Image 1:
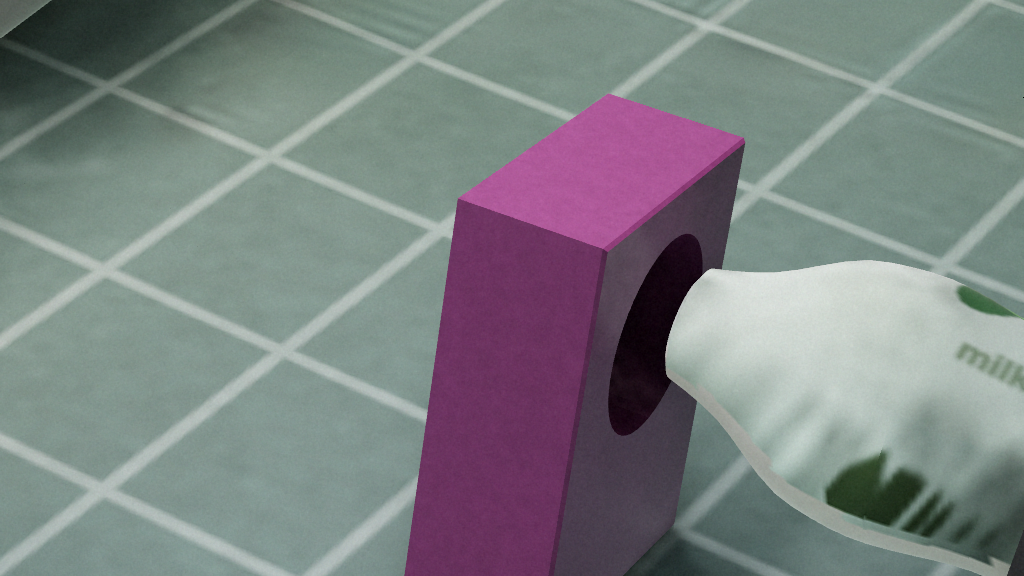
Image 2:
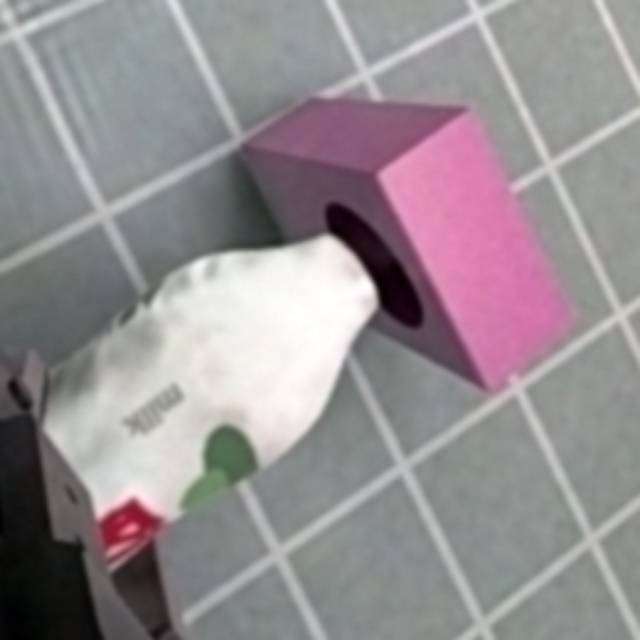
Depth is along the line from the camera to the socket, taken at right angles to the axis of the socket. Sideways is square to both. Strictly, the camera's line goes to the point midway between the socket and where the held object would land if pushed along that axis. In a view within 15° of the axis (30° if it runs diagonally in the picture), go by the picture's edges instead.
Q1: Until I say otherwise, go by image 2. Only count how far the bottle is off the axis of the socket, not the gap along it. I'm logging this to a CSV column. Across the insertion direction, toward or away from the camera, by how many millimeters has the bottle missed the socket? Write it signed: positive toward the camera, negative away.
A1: 8.0
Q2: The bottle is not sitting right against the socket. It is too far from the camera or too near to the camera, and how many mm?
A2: Too near to the camera, by 8.0 mm.
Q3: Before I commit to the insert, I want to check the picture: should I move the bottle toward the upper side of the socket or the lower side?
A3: Move it toward the lower side in the picture.
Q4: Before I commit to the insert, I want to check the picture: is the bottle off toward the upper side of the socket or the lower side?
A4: It's off toward the upper side in the picture.
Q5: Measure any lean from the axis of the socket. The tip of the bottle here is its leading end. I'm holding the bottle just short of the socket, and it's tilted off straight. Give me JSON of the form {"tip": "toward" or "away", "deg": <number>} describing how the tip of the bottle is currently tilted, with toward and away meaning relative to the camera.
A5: {"tip": "toward", "deg": 3.7}
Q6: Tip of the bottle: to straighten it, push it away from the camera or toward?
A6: Away
